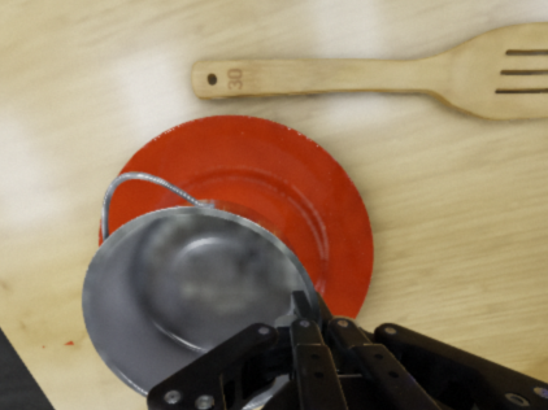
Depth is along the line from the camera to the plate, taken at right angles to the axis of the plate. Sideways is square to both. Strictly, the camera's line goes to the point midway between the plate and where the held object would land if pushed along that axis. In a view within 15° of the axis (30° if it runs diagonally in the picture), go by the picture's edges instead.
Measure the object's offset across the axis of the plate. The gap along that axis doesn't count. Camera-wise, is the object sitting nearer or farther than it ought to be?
nearer

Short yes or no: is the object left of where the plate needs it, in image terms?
Yes

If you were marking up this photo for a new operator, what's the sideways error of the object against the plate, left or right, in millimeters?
Left, 9 mm
